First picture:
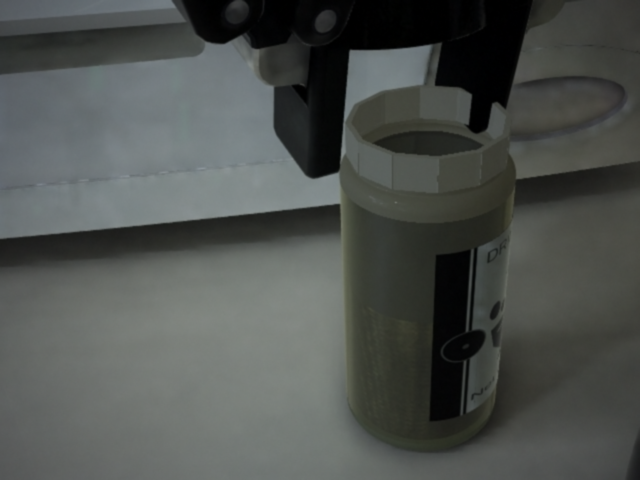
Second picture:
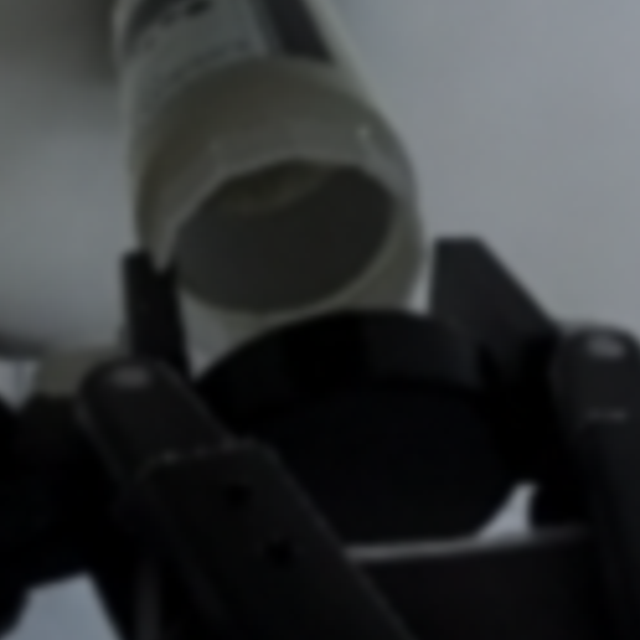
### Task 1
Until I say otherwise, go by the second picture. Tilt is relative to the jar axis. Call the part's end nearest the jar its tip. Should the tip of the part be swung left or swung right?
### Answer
It should be swung left.

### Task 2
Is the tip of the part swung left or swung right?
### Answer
It's swung right.

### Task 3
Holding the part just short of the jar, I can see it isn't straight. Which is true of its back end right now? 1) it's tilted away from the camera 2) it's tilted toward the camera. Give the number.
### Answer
1

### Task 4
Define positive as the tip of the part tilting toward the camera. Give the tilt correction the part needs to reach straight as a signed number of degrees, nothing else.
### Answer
-7

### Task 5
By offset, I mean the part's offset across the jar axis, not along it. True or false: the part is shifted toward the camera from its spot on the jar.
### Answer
False
